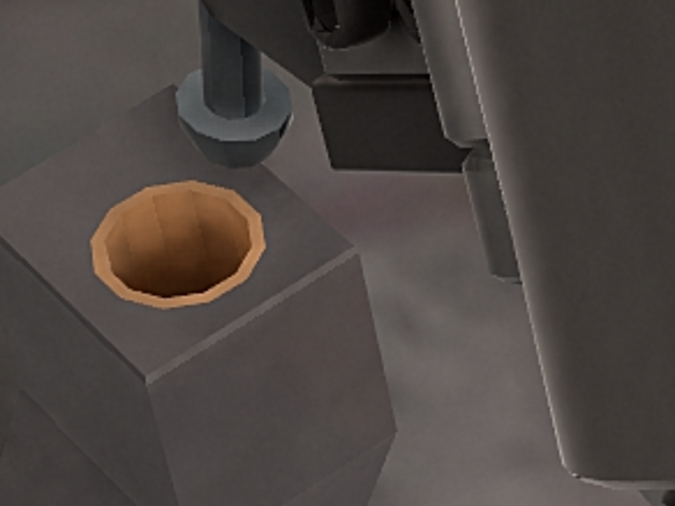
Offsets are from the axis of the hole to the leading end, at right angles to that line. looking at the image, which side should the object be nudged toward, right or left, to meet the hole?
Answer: left
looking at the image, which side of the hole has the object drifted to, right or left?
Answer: right
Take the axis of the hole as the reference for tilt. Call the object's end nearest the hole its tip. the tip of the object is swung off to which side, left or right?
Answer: left
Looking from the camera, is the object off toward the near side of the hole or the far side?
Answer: Far side
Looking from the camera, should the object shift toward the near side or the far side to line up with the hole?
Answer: Near side
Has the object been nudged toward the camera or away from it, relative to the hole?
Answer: Away from it
